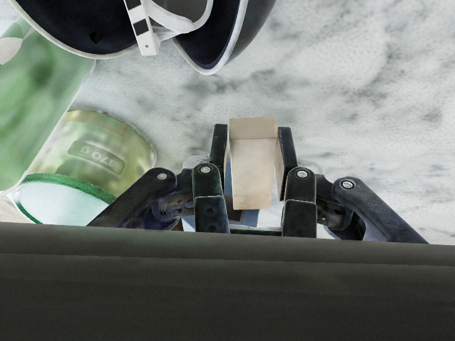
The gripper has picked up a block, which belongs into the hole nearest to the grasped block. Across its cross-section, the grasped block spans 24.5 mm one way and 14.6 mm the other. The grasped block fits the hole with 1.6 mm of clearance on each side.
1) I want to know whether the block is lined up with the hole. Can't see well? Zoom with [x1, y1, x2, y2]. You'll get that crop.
[160, 90, 330, 260]
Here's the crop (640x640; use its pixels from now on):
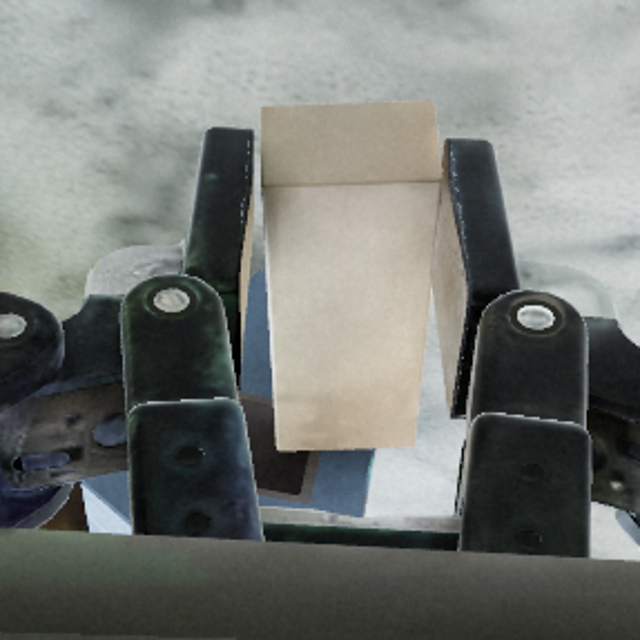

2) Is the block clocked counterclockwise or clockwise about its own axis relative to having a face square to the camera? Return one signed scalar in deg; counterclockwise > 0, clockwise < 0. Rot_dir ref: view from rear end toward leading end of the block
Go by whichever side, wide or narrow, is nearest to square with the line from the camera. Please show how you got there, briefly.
Across its leading end, its midline runs from (275, 416) to (412, 412)
Square to the camera, that would run from (275, 413) to (412, 416)
So it's rolled about 4° counterclockwise
Final answer: 4

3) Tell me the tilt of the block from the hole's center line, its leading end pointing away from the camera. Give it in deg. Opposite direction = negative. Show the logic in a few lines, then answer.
If it were straight, the block would be seen about 31° from end-on
It's seen about 30° from end-on
Its rear end leans 31 - 30 = 1° towards the camera, so its leading end points away from the camera
Final answer: 1

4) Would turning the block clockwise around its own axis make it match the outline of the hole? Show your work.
Across its leading end, its midline runs from (275, 416) to (412, 412)
Matched to the hole, that would run from (277, 403) to (411, 425)
So it's rolled about 13° counterclockwise
Final answer: Yes

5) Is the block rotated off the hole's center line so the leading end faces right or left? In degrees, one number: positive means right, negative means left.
3

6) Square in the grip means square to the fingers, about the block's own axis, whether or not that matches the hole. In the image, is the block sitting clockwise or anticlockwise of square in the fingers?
anticlockwise

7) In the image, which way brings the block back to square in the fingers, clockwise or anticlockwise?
clockwise
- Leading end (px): (343, 414)
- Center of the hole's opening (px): (235, 439)
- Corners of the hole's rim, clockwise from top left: (174, 385), (318, 413), (299, 496), (151, 466)
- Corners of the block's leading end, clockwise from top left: (274, 382), (409, 378), (415, 448), (276, 452)
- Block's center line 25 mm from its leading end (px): (345, 339)
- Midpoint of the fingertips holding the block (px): (344, 186)
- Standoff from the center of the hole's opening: 10.6 mm
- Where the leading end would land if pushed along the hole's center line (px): (340, 443)
